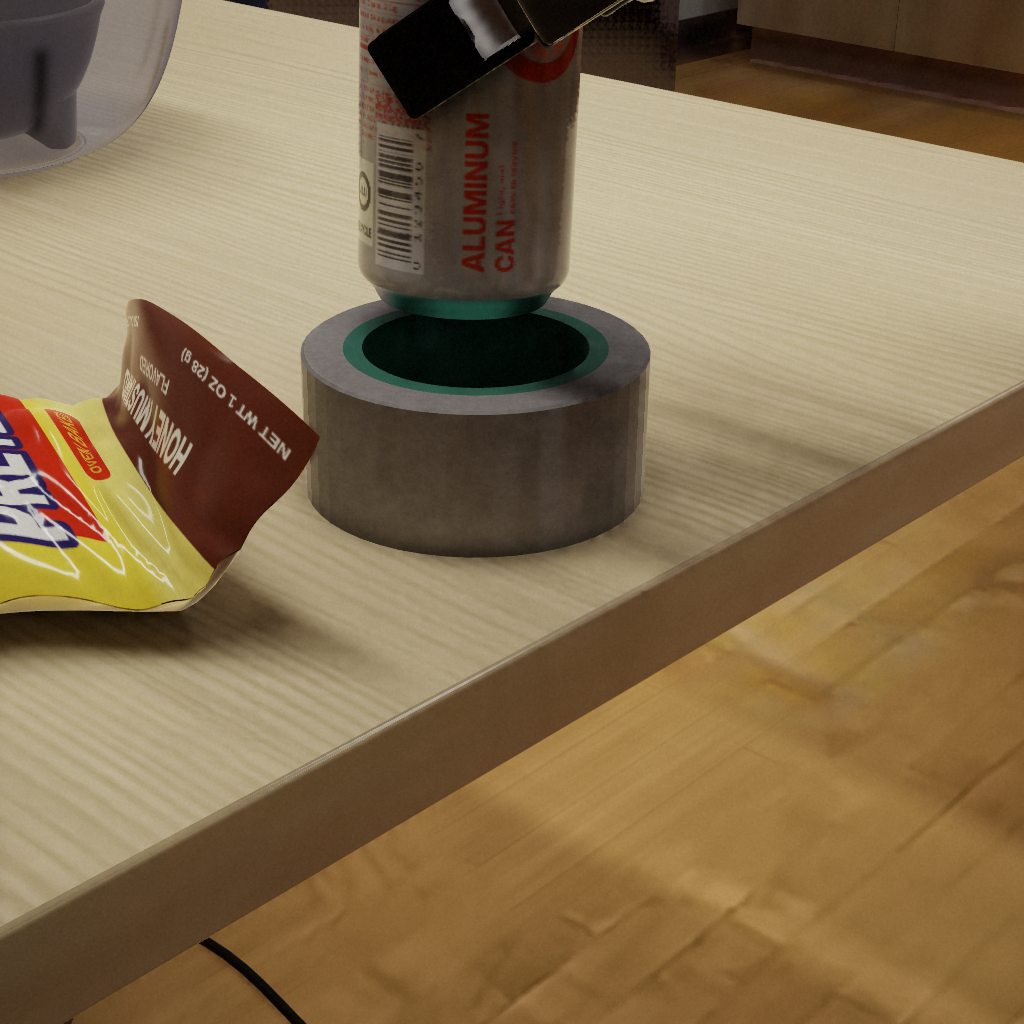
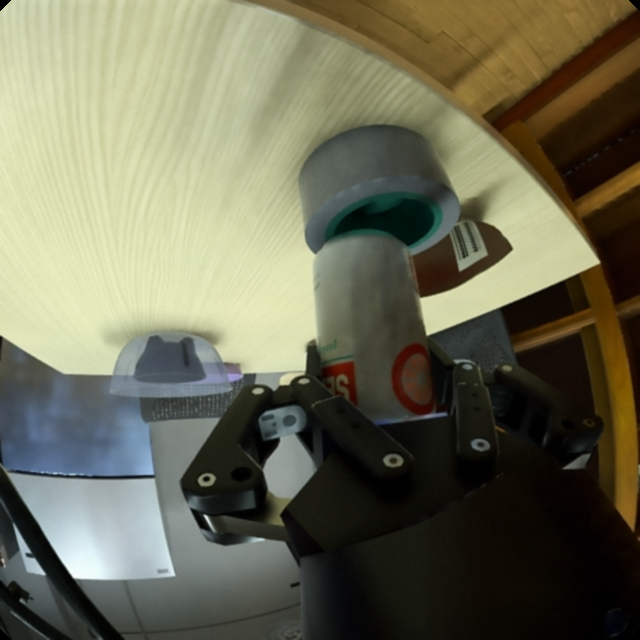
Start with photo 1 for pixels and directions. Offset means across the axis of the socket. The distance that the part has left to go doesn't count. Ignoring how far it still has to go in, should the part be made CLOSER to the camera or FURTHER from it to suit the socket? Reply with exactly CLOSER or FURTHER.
CLOSER
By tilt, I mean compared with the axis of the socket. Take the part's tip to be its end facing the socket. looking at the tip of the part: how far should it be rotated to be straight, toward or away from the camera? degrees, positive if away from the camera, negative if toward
+4°
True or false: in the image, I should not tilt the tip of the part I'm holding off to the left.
True
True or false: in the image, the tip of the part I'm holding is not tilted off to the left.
False
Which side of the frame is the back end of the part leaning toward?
Right
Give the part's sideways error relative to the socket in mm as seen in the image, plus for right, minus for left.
-3.6 mm
